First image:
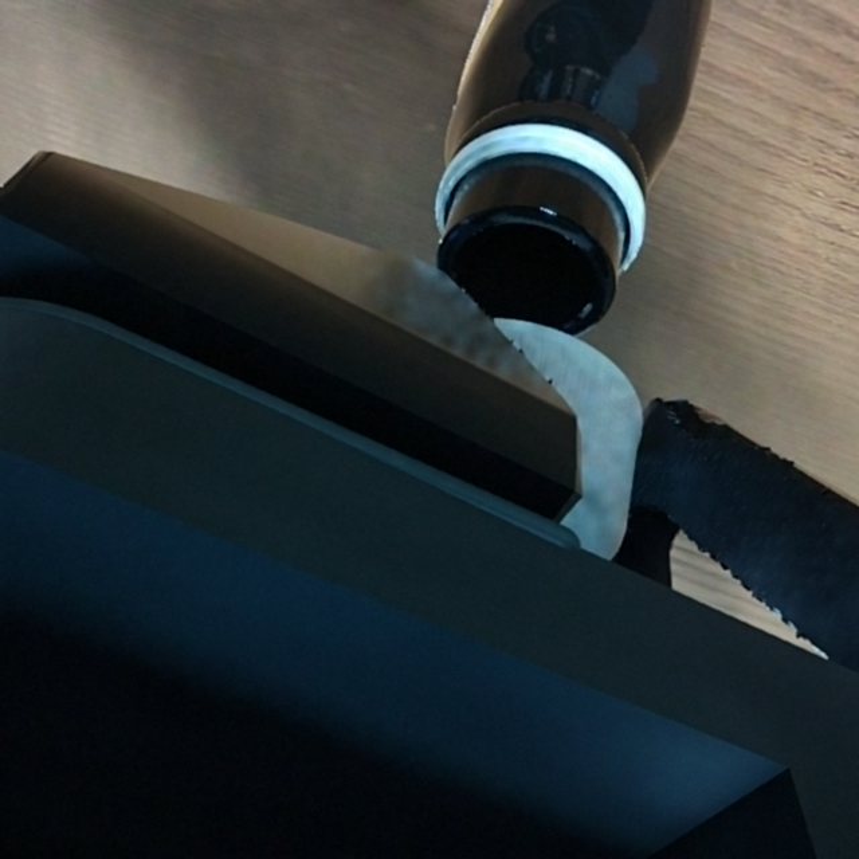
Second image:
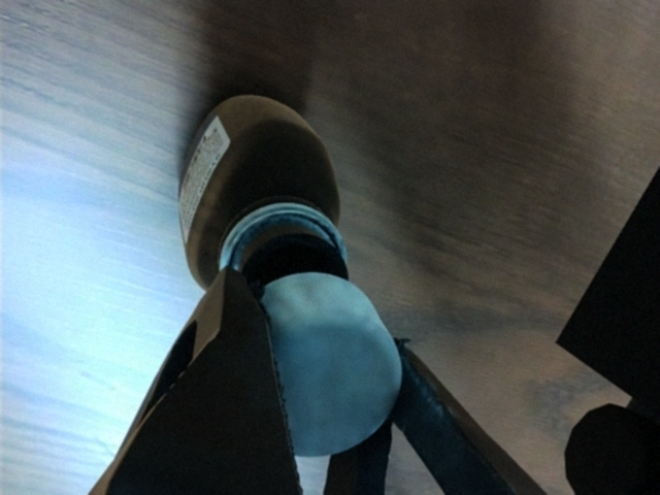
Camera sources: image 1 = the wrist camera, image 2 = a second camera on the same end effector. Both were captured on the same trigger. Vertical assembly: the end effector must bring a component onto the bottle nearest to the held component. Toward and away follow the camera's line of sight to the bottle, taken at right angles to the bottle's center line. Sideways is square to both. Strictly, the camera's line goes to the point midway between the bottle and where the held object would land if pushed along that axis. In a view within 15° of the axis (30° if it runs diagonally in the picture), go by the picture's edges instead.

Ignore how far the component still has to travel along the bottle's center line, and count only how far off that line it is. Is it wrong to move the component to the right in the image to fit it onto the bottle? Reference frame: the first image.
Yes
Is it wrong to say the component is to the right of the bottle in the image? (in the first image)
No
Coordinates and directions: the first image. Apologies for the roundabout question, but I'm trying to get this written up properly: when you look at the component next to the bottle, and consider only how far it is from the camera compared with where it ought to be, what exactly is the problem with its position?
It's too close to the camera
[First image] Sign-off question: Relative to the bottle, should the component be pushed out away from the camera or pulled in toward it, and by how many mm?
Out away from the camera, 1.9 mm
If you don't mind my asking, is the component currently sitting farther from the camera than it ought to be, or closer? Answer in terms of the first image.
closer
